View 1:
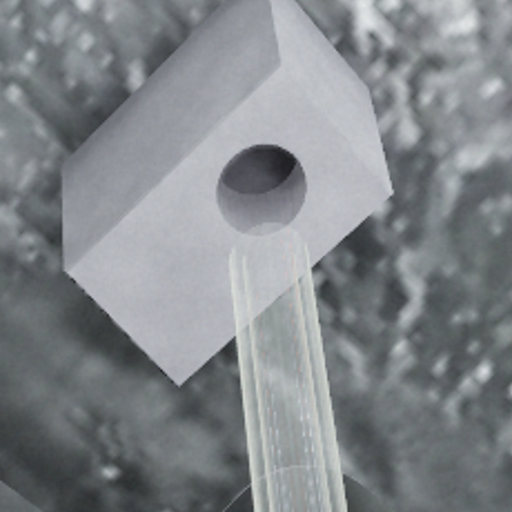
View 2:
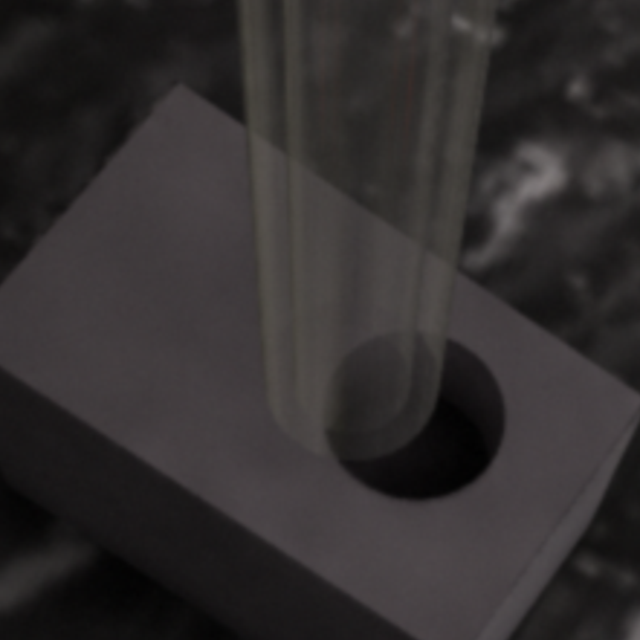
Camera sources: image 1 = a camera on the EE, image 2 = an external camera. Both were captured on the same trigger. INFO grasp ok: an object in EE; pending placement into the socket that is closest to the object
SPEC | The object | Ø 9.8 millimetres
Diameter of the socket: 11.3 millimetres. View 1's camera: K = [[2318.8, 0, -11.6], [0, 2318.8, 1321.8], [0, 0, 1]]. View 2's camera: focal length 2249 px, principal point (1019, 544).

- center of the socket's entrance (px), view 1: (261, 190)
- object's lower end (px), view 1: (268, 262)
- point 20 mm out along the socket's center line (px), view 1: (272, 263)
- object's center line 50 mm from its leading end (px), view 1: (295, 475)
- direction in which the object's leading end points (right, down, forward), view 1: [0.02, -0.77, 0.64]
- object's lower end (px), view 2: (352, 380)
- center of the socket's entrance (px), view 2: (414, 414)
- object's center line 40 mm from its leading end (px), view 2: (364, 75)
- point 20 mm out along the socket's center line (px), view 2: (433, 305)
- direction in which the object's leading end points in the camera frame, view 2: [-0.29, 0.26, 0.92]
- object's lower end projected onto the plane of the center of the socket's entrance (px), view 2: (347, 432)
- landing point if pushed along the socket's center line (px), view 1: (263, 224)
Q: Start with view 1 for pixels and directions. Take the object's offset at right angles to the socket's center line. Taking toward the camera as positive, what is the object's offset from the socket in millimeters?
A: -4.3 mm
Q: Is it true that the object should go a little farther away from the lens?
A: No
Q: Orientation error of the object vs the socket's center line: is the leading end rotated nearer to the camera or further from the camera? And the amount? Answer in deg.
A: nearer, 1°
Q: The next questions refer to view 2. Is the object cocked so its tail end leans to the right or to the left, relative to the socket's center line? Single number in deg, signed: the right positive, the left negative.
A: -1
